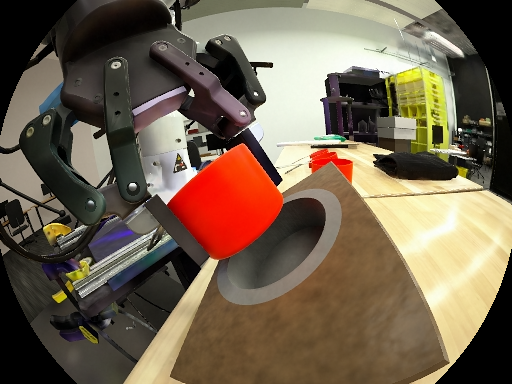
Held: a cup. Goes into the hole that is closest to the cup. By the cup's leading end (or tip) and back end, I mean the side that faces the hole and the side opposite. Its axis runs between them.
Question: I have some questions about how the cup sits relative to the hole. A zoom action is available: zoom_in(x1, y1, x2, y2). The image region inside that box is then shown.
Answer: zoom_in(160, 160, 340, 340)
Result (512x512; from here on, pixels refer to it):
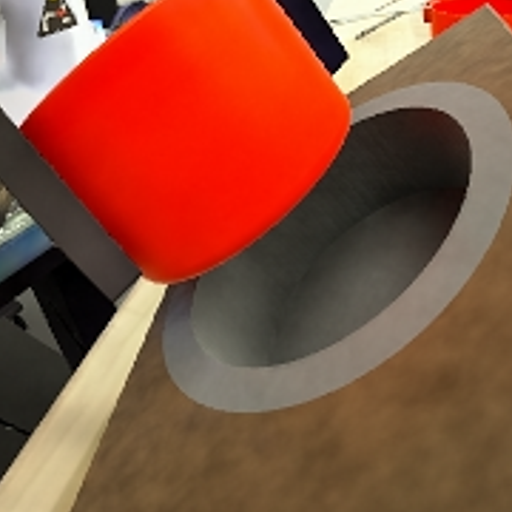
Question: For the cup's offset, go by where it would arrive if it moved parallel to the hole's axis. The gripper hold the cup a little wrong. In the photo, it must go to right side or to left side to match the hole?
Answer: Right side
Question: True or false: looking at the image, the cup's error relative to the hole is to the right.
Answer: False
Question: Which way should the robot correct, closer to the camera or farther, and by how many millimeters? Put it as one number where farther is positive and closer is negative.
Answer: -18.7 mm
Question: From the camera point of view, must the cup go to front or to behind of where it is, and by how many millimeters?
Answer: To front, 18.7 mm
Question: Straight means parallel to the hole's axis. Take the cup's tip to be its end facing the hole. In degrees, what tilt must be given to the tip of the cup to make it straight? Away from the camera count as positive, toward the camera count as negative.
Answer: +5°
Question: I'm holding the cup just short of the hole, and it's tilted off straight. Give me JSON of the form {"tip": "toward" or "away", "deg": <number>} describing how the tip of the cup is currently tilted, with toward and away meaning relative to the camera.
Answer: {"tip": "toward", "deg": 5}
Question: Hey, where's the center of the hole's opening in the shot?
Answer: (317, 221)
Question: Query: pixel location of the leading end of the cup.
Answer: (249, 192)
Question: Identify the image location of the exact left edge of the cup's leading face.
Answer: (151, 274)
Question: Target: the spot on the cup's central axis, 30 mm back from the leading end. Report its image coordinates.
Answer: (144, 69)
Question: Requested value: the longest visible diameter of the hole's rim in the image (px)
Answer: 342 px
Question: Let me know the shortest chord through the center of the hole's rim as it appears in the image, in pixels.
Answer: 171 px
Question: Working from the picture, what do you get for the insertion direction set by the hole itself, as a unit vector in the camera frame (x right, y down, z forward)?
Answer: [0.62, 0.75, 0.24]
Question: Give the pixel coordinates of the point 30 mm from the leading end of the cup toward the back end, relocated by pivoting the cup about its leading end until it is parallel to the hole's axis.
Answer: (141, 72)
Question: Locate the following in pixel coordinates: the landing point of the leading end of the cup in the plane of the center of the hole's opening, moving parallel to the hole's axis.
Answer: (263, 207)
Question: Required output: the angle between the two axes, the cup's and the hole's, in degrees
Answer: 5 deg
